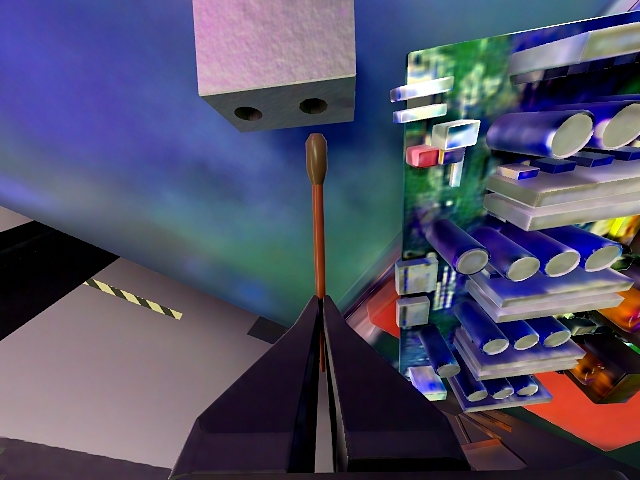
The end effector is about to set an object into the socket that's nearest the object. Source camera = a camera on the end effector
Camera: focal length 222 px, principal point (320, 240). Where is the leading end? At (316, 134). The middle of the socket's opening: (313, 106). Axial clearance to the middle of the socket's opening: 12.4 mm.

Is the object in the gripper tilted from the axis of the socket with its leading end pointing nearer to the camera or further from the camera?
nearer
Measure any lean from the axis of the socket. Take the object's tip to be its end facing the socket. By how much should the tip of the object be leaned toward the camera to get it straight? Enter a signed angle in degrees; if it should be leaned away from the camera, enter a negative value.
-12°
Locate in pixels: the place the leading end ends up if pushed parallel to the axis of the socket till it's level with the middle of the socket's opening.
(314, 103)
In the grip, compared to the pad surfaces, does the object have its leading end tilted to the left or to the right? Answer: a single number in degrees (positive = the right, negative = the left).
0
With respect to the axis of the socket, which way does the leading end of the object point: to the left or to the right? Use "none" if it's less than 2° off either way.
none
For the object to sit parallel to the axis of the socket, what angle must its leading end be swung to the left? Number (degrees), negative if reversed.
1
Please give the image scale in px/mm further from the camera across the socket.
1.3
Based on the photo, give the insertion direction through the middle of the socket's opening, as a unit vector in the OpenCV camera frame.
[-0.04, -1.00, -0.05]
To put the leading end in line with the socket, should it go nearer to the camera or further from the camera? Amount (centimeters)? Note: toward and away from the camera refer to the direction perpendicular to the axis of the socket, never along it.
0.24 cm further
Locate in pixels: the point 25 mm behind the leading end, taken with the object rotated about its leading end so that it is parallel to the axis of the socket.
(318, 195)
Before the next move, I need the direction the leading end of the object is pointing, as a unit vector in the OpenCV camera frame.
[-0.03, -0.97, -0.25]
